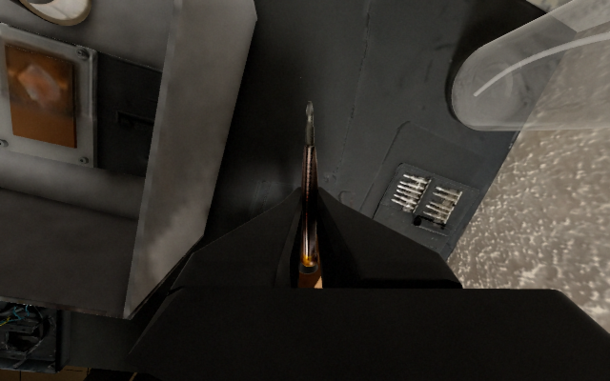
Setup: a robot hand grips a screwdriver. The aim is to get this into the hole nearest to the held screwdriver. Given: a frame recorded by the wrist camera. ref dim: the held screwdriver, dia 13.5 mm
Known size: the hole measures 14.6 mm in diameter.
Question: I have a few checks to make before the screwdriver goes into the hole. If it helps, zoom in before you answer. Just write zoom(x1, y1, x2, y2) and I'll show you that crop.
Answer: zoom(260, 180, 380, 300)
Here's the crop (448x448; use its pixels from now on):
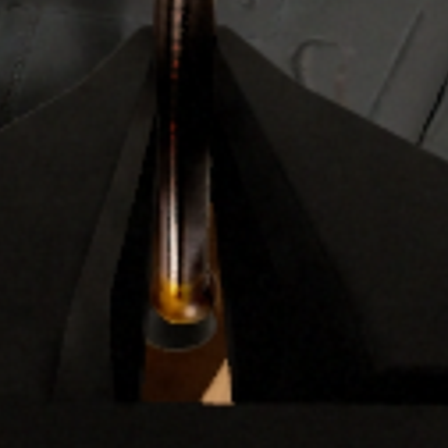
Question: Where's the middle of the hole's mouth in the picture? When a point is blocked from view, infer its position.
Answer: (176, 323)
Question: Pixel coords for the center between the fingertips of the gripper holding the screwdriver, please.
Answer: (184, 59)
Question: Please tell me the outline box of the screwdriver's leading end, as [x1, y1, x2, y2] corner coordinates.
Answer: [150, 269, 217, 328]
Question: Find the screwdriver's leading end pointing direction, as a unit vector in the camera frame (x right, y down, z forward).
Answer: [0.01, 0.83, 0.55]
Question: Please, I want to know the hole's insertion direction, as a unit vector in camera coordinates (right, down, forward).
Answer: [0.02, 0.97, 0.25]
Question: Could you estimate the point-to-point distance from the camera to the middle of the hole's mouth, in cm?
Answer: 14.8 cm
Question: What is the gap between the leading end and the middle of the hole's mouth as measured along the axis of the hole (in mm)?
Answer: 5 mm
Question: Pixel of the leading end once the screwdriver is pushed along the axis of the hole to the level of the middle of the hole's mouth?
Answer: (184, 318)
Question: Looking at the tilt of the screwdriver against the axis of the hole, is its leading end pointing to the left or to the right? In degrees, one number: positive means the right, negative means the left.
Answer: 0
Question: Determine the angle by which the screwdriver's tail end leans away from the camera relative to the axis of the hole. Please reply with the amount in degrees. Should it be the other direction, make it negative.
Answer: -19
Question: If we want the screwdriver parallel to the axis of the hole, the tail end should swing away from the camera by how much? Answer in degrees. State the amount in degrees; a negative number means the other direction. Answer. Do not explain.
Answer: 19
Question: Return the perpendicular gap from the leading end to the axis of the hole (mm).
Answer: 2 mm
